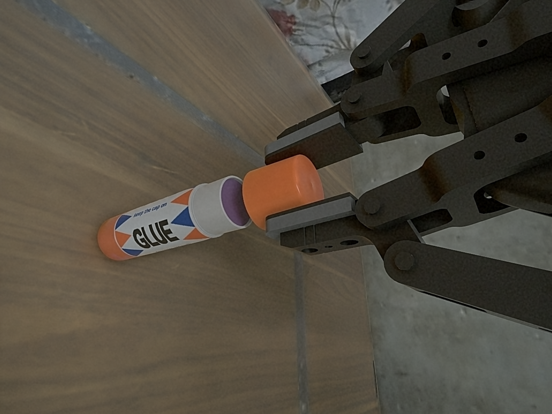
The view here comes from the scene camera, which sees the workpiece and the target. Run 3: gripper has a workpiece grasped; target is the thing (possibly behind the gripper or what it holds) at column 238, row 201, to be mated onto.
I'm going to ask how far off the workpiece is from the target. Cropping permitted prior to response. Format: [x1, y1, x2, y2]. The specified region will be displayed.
[170, 120, 310, 260]
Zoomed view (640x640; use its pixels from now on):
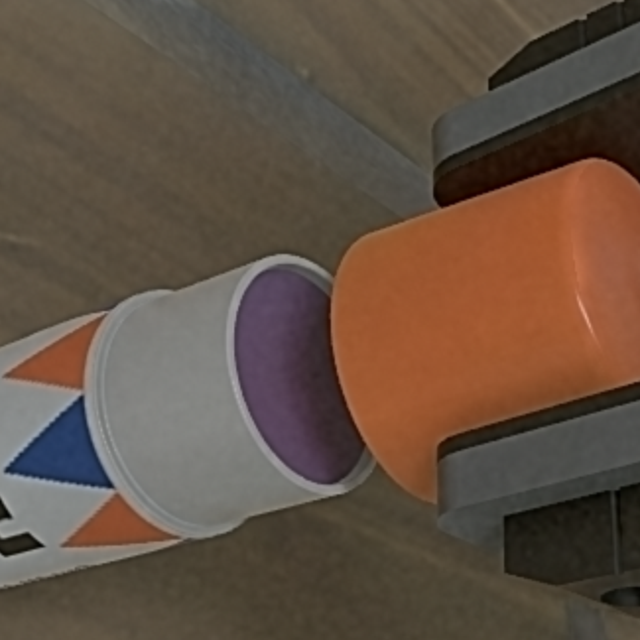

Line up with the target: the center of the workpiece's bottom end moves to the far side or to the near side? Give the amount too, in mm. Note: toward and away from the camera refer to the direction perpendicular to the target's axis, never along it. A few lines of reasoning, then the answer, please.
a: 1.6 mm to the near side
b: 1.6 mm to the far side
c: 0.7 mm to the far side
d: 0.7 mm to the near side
Leading end at (416, 367), target at (313, 372)
Gap along the axis ≈ 11.4 mm
Pushed straight on, it lands at (325, 394)
Its miss has a component of 4.3 px to the far side
Scale that way ≈ 5.97 px/mm
Offset = 4.3 / 5.97 = 0.7 mm
Answer: d

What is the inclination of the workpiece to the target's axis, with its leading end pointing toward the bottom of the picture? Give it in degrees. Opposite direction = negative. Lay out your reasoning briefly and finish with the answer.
Leading end at (416, 367)
20 mm back along its center line: (597, 310)
If it were straight, that would be at (595, 313)
The difference has a component of 1.7 px toward the top of the picture
At about 11.11 px/mm, that's 1.7 / 11.11 = 0.2 mm
Its back end leans asin(0.2 / 20) = 1° that way, so its leading end points toward the bottom of the picture
Answer: 1

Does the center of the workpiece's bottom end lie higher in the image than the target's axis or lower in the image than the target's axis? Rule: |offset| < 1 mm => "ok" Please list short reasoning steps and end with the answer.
Leading end at (416, 367), target at (313, 372)
Gap along the axis ≈ 11.4 mm
Pushed straight on, it lands at (325, 394)
Its miss has a component of 23.9 px toward the bottom of the picture
Scale that way ≈ 9.94 px/mm
Offset = 23.9 / 9.94 = 2.4 mm
Answer: lower

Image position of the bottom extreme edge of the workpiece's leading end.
(458, 500)

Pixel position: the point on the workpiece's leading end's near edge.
(341, 391)

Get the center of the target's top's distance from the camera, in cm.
14.7 cm

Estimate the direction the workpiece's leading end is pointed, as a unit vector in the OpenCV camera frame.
[-0.84, 0.24, 0.48]

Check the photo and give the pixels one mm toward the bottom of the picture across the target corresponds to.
10.0
